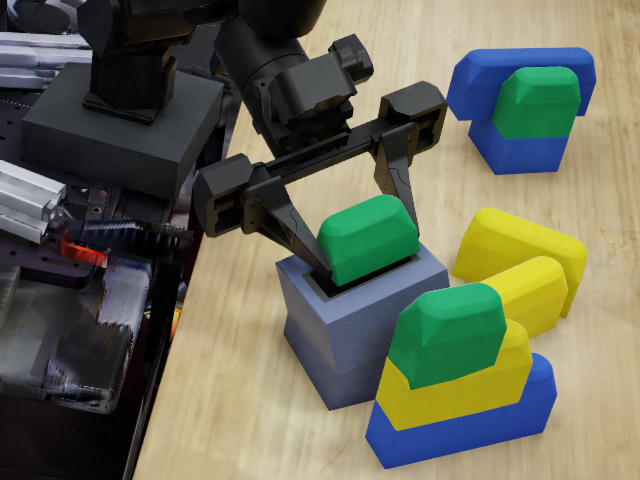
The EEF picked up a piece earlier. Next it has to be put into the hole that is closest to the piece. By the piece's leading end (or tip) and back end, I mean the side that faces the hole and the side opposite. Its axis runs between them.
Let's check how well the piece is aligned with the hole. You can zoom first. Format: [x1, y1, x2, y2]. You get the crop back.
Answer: [250, 150, 470, 370]
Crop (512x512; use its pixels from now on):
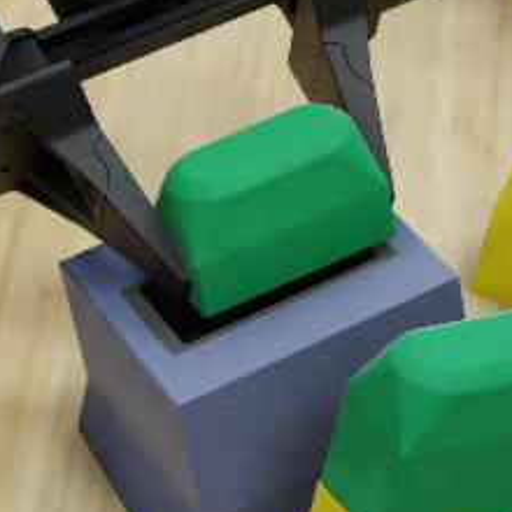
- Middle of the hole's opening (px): (257, 272)
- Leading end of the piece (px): (278, 250)
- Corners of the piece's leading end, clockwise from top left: (159, 266), (348, 184), (398, 234), (204, 319)
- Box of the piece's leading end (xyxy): [159, 184, 398, 319]
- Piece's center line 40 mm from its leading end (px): (256, 141)
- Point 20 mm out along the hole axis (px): (246, 219)
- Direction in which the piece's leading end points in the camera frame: [0.18, 0.80, 0.58]
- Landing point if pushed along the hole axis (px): (280, 259)

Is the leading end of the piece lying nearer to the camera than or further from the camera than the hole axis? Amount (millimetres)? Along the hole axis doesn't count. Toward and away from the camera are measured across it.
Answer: Further, 4 mm

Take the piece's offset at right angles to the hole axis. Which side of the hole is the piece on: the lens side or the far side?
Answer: the far side

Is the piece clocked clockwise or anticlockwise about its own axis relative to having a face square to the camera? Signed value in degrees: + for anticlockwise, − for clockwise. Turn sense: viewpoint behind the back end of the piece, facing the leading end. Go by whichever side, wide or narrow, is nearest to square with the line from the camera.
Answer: 20.0

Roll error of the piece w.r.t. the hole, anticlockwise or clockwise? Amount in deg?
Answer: Clockwise, 0.6 deg

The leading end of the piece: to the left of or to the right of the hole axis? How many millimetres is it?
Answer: Right, 7 mm

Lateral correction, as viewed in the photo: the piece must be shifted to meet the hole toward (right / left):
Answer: Left
